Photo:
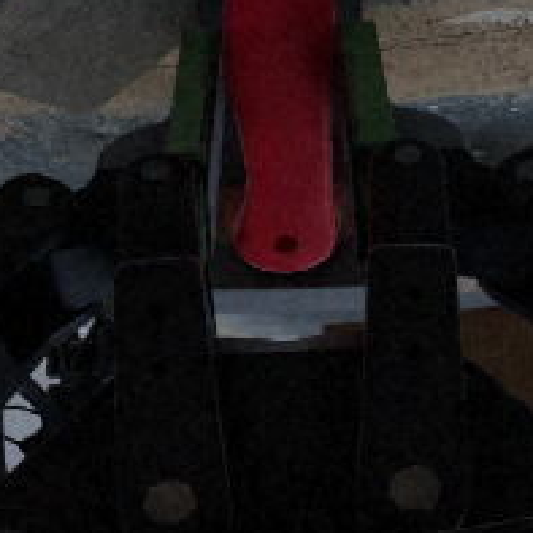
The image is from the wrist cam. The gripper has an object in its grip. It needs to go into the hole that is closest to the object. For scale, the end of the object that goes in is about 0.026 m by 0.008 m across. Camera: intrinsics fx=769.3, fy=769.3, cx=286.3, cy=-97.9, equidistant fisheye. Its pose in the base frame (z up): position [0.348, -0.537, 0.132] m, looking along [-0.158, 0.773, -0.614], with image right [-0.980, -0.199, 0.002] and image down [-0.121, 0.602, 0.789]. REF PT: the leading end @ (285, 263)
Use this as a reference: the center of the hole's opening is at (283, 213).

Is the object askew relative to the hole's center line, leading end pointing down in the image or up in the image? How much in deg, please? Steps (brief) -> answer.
Leading end at (285, 263)
50 mm back along its center line: (280, 135)
If it were straight, that would be at (278, 218)
The difference has a component of 88.6 px up in the image
At about 4.33 px/mm, that's 88.6 / 4.33 = 20.5 mm
Its back end leans asin(20.5 / 50) = 24° that way, so its leading end points down in the image
=> down, 24°
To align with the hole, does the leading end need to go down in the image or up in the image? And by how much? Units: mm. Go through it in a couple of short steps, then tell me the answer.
Leading end at (285, 263), hole at (283, 213)
Gap along the axis ≈ 0.9 mm
Pushed straight in, it lands at (286, 263)
Its miss has a component of 50.4 px down in the image
Scale that way ≈ 3.48 px/mm
Offset = 50.4 / 3.48 = 14.5 mm
=> up, 14.5 mm
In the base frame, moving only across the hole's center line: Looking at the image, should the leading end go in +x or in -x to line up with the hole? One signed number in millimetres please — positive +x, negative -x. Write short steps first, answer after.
Move right ≈ -0.7 mm, along [-0.97, -0.23, 0.00]
Move down in the image ≈ -14.5 mm, along [0.00, 0.00, 1.00]
x: -0.7 × -0.97 + -14.5 × 0.0 = 0.7 mm
=> 0.7
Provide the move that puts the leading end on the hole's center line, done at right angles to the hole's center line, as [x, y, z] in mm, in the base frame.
[0.6, 0.1, -14.5]
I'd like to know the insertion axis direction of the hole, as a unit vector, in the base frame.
[-0.23, 0.97, 0.00]
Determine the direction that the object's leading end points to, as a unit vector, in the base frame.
[-0.21, 0.89, 0.41]
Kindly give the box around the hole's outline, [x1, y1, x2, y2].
[226, 188, 342, 238]
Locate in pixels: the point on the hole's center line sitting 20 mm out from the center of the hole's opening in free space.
(281, 193)
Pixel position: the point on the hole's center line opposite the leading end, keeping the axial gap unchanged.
(283, 212)
